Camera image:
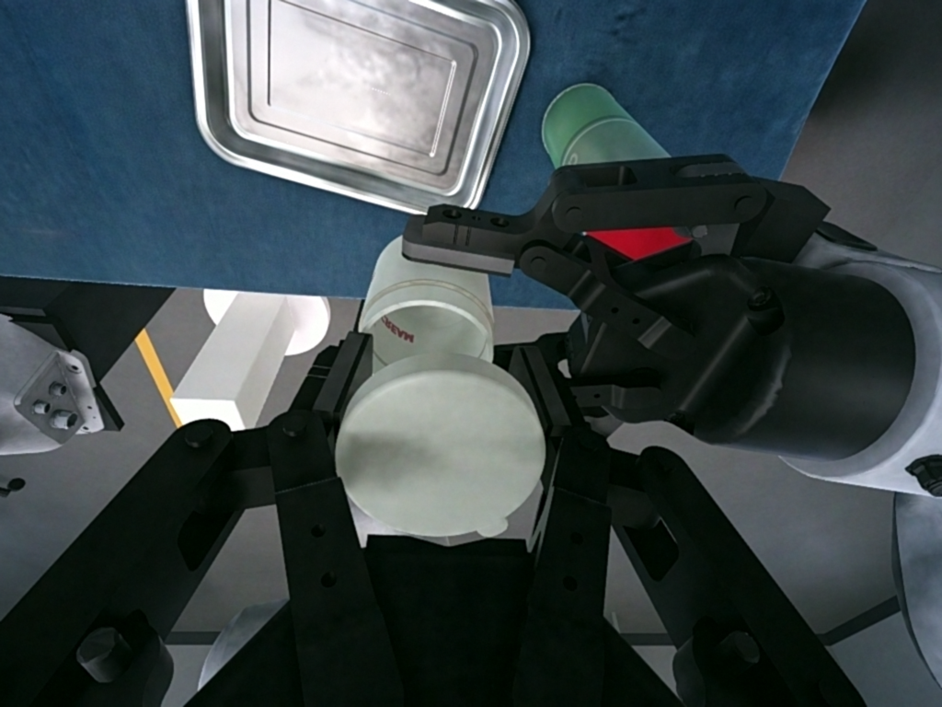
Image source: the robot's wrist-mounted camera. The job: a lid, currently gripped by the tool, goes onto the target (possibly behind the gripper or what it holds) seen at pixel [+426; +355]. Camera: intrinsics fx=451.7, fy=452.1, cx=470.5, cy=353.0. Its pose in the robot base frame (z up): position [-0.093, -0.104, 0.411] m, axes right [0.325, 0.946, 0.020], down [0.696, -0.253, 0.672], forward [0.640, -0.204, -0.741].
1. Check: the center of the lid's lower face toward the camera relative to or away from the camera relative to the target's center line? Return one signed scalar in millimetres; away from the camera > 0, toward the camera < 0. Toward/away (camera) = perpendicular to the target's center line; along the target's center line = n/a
-3
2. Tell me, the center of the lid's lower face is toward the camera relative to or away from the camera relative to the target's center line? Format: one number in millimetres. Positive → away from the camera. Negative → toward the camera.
-3
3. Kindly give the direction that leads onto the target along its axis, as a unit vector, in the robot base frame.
[0.00, 0.00, -1.00]
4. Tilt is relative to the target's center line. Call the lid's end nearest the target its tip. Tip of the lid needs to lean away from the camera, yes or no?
No
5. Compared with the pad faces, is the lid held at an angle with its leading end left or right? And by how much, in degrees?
0°
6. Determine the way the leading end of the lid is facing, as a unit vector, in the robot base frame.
[0.22, -0.13, -0.97]
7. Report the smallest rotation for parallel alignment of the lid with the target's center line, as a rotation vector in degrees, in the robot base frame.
[8, 13, 0]
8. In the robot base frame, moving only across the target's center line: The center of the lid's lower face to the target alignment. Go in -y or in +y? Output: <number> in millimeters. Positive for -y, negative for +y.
7
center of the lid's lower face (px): (441, 438)
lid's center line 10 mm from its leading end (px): (442, 463)
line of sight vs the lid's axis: 38°
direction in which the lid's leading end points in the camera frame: [-0.07, -0.46, 0.89]
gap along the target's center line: 36 mm
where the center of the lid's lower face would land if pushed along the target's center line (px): (444, 350)
